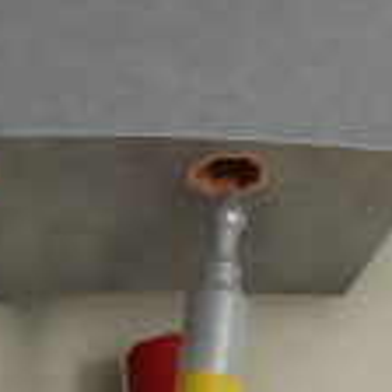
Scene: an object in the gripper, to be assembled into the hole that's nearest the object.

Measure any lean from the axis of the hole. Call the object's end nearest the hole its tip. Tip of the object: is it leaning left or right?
Right.

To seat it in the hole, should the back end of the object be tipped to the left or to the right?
right

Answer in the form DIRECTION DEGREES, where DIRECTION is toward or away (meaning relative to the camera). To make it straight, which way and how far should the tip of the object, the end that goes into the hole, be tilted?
away 3

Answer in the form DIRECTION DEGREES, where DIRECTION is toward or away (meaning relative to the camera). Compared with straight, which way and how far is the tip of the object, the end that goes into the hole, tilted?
toward 3

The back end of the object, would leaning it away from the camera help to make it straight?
No
